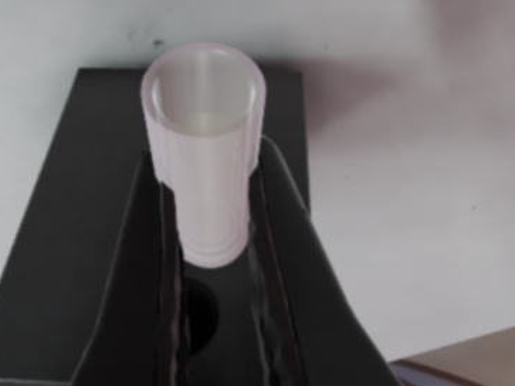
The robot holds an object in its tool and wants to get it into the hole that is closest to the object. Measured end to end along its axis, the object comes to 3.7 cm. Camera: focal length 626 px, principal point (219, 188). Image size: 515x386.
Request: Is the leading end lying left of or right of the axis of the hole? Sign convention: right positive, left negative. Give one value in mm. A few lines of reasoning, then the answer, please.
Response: Leading end at (208, 227), hole at (172, 315)
Gap along the axis ≈ 19.8 mm
Pushed straight in, it lands at (211, 293)
Its miss has a component of 41.3 px right
Scale that way ≈ 5.22 px/mm
Offset = 41.3 / 5.22 = 7.9 mm
Answer: 7.9
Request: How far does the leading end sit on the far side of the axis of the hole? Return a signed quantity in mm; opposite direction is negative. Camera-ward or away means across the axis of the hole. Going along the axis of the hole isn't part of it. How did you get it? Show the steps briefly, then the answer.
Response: Leading end at (208, 227), hole at (172, 315)
Gap along the axis ≈ 19.8 mm
Pushed straight in, it lands at (211, 293)
Its miss has a component of 17.5 px farther from the camera
Scale that way ≈ 4.41 px/mm
Offset = 17.5 / 4.41 = 4.0 mm
Answer: 4.0
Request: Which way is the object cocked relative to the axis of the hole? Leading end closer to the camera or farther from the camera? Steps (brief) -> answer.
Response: Leading end at (208, 227)
30 mm back along its center line: (204, 120)
If it were straight, that would be at (201, 86)
The difference has a component of 30.3 px closer to the camera
At about 4.69 px/mm, that's 30.3 / 4.69 = 6.5 mm
Its back end leans asin(6.5 / 30) = 13° that way, so its leading end points farther from the camera
Answer: Farther
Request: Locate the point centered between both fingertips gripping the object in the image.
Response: (205, 162)
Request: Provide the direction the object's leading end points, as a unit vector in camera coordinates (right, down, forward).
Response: [0.00, 0.52, 0.85]
